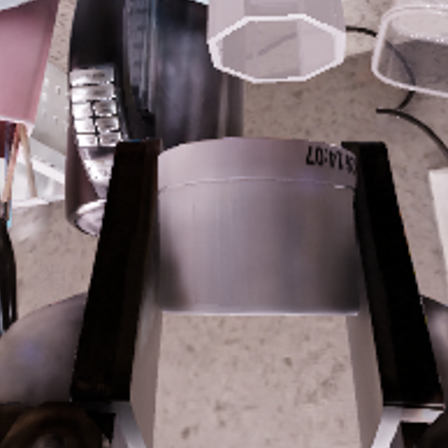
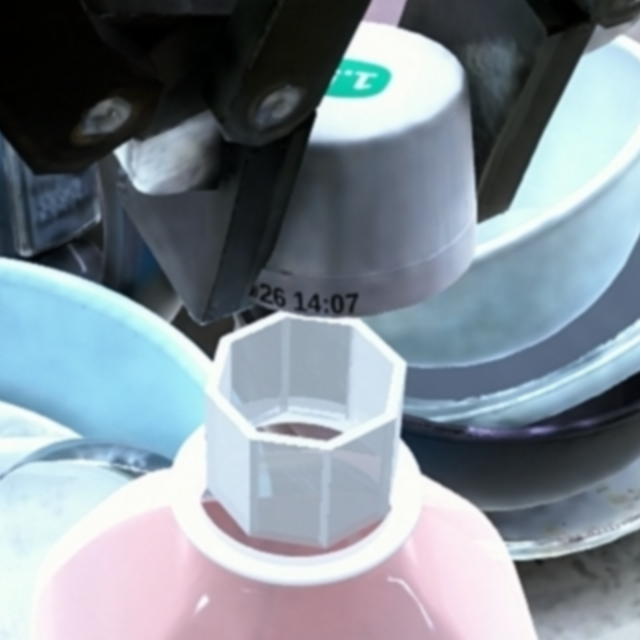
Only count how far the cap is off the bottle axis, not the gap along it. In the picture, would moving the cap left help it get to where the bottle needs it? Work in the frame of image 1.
No
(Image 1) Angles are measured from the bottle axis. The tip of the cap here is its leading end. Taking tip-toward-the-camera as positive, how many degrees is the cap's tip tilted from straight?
8 degrees
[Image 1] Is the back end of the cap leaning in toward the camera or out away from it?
away
